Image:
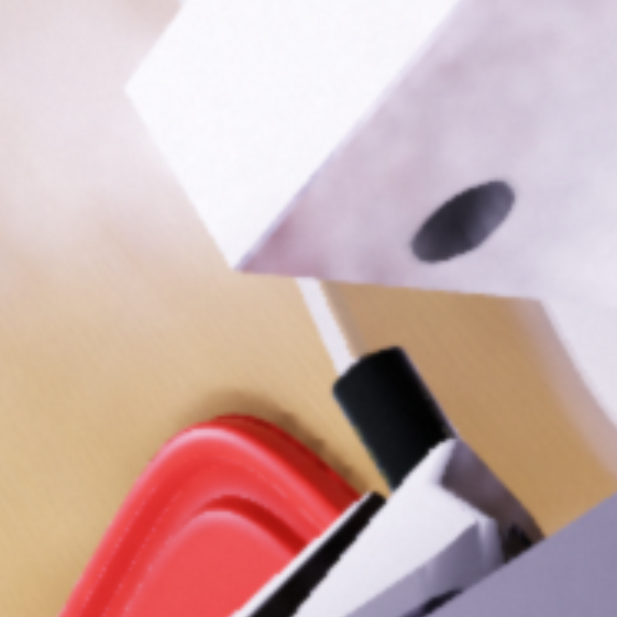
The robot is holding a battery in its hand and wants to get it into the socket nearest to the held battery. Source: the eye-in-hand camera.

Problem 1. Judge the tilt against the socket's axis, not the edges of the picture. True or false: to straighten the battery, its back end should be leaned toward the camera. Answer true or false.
true

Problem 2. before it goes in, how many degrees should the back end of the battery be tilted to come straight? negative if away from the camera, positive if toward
+8°

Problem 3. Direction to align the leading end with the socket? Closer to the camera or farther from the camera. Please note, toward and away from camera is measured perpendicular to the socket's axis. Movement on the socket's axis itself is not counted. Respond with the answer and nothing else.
Farther

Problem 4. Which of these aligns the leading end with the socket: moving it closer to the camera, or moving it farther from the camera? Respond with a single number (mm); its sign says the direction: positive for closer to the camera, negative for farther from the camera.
-7.4
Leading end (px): (360, 360)
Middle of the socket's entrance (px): (463, 224)
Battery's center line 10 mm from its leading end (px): (404, 429)
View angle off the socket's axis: 63°

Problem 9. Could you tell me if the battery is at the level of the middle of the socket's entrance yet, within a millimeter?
No
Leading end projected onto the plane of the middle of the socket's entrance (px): (316, 289)
